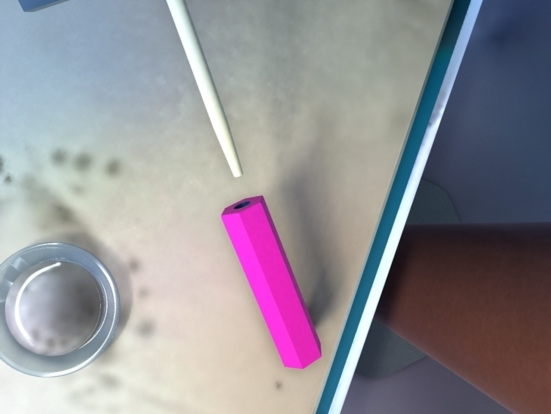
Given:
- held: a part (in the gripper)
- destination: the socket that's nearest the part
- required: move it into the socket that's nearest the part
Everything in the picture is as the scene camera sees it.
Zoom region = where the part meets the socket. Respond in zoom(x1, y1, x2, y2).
zoom(170, 120, 300, 250)
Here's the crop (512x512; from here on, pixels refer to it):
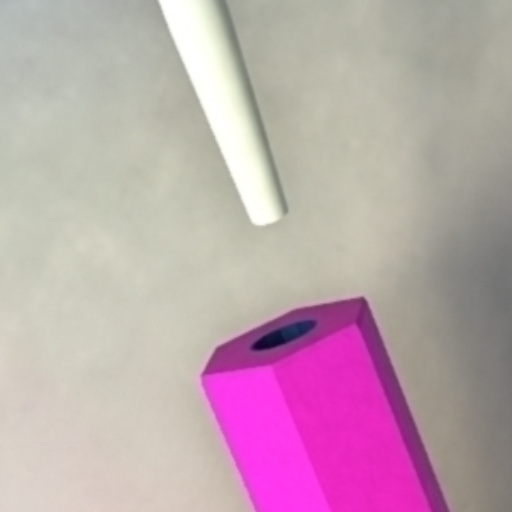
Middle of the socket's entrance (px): [283, 335]
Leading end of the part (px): [271, 218]
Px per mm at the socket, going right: 12.0
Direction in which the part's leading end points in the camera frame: [0.27, 0.82, 0.50]
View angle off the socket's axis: 77 deg
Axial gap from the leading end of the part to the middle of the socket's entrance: 9.1 mm
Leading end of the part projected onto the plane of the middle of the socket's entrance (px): [311, 317]

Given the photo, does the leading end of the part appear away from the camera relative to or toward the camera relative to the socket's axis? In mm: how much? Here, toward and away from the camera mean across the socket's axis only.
2.2 mm away

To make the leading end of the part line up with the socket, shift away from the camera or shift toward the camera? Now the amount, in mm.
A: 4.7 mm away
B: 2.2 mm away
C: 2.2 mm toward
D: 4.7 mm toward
C

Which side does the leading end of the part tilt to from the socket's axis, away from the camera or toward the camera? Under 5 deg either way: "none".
Away

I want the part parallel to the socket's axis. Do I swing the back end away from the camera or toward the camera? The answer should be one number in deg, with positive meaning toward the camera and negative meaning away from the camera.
-15

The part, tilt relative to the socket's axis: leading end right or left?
Left

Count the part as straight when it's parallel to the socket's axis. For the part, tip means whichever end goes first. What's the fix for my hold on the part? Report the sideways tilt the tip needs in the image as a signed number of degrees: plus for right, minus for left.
2°

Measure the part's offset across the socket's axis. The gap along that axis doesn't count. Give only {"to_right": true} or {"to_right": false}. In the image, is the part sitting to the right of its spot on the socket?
{"to_right": true}

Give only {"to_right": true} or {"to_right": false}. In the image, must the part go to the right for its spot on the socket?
{"to_right": false}
